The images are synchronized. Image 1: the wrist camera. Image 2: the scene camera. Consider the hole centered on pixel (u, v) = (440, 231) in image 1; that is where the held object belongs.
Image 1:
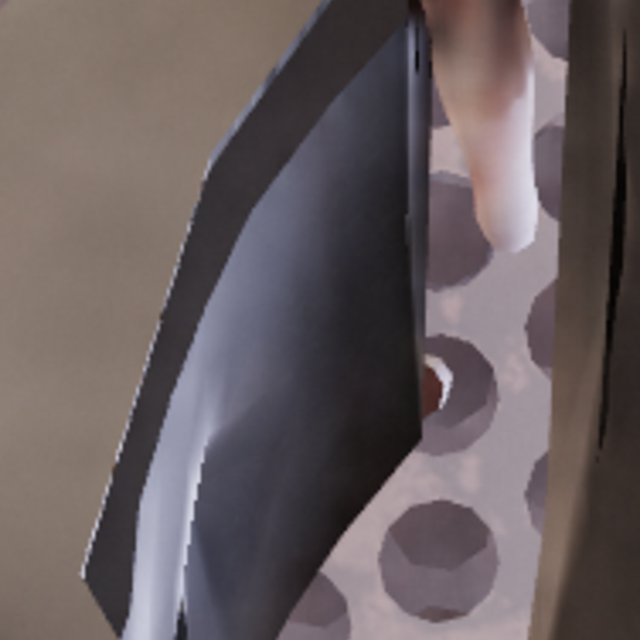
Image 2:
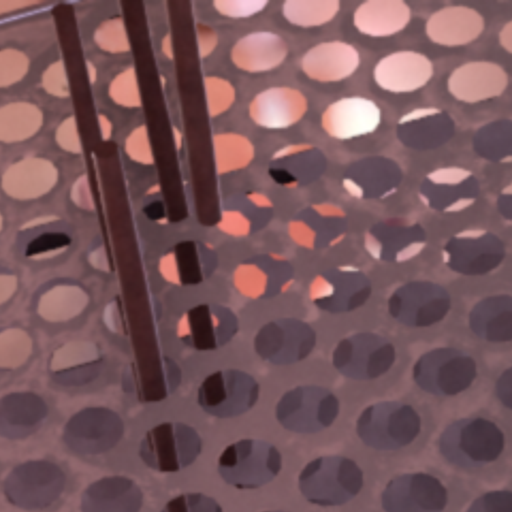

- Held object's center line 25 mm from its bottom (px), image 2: (188, 63)
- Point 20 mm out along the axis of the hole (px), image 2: (188, 226)
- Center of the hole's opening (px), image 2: (208, 327)
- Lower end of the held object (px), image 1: (509, 226)
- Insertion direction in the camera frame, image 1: [-0.02, 0.11, 0.99]
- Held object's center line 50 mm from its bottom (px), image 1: (497, 149)
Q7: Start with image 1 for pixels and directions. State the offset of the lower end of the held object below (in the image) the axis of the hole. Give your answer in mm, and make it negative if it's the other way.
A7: 0
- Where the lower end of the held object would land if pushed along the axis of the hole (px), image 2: (233, 341)
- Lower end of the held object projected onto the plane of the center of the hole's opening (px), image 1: (504, 228)
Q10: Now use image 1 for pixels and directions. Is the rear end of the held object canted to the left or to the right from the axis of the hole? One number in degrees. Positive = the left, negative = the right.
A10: 2
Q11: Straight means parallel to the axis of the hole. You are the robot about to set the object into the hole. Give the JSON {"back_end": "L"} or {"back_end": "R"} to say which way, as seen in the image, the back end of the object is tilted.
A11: {"back_end": "L"}
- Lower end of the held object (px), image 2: (209, 217)
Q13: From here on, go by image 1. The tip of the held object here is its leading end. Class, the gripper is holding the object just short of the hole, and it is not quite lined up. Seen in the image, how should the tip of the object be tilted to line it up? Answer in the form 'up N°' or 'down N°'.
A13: up 4°
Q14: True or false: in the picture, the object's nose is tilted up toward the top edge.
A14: False
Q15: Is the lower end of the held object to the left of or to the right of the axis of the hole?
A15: Right
